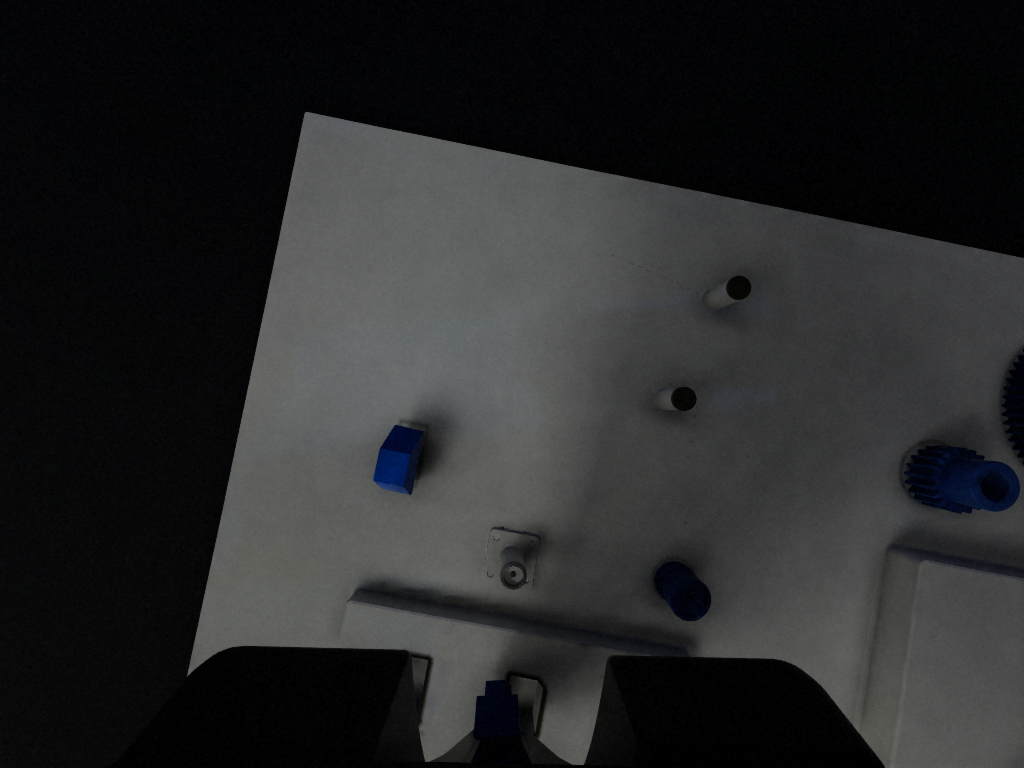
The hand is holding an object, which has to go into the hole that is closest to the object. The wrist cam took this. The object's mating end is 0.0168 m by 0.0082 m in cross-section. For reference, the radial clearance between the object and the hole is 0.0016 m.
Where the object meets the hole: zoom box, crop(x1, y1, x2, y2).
crop(420, 598, 590, 768)
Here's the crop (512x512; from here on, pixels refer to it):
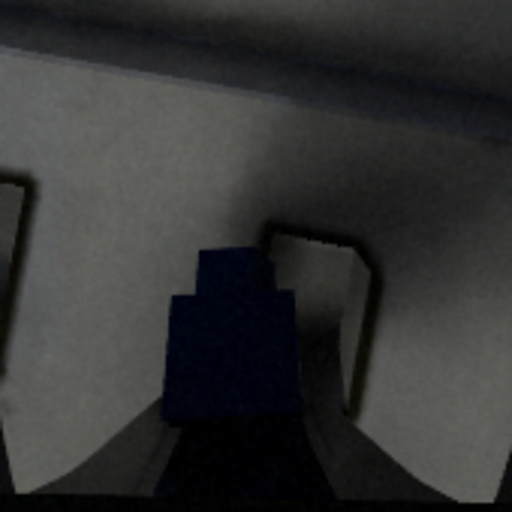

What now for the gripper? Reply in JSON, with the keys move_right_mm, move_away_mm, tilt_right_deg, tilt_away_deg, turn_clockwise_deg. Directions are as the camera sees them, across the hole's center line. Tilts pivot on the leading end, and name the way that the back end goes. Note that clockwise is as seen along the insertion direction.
{"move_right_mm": 7.2, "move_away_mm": 4.8, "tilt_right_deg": 0, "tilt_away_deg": -1, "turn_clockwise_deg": 14}

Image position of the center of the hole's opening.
(308, 335)

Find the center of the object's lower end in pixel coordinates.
(240, 327)

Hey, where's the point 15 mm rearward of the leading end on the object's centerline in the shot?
(239, 440)

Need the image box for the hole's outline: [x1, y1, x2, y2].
[244, 237, 370, 431]

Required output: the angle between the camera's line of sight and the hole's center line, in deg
34

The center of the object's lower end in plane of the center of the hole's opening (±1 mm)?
No

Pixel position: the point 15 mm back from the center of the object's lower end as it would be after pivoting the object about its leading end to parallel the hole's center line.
(240, 439)

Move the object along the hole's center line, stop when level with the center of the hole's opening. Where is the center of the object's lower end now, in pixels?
(240, 293)
